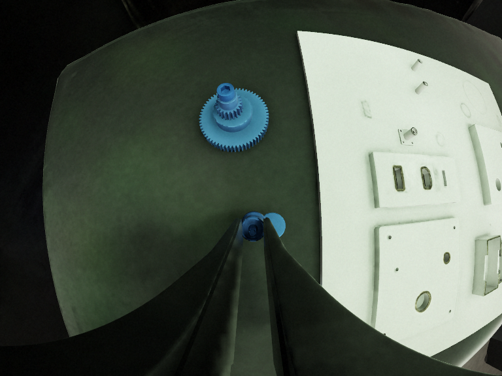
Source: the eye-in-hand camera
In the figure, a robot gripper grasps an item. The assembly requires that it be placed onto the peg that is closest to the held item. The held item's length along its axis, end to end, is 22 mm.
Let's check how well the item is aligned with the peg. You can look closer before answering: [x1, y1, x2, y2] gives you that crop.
[200, 160, 300, 260]
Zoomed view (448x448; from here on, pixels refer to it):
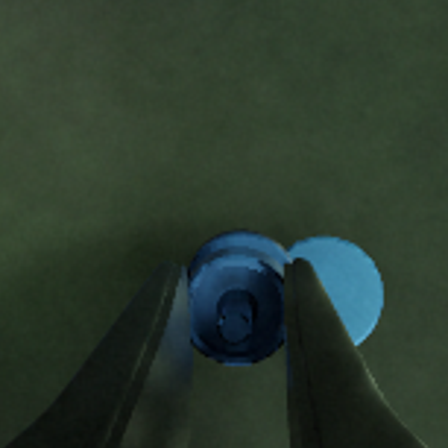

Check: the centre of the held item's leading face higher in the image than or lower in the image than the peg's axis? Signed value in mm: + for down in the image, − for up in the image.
-1.6

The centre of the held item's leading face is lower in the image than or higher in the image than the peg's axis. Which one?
higher

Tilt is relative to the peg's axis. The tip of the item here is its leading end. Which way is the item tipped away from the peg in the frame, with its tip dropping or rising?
rising

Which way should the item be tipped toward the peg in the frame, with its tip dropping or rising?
dropping

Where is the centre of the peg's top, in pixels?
(323, 295)

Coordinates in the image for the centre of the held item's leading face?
(241, 283)

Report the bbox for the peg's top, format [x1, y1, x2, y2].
[263, 236, 383, 355]

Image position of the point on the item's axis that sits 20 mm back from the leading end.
(235, 323)

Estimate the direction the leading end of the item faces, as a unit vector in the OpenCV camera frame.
[0.05, -0.07, 1.00]

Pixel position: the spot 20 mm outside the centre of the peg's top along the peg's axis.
(335, 291)

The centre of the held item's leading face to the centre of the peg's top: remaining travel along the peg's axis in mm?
Can't tell exactly when looking along the axis: roughly 0 to 9 mm. A look from the side would settle it.

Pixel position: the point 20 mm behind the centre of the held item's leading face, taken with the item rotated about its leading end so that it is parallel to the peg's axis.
(238, 276)

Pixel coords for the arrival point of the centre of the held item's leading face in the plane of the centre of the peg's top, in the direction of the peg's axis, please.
(242, 284)
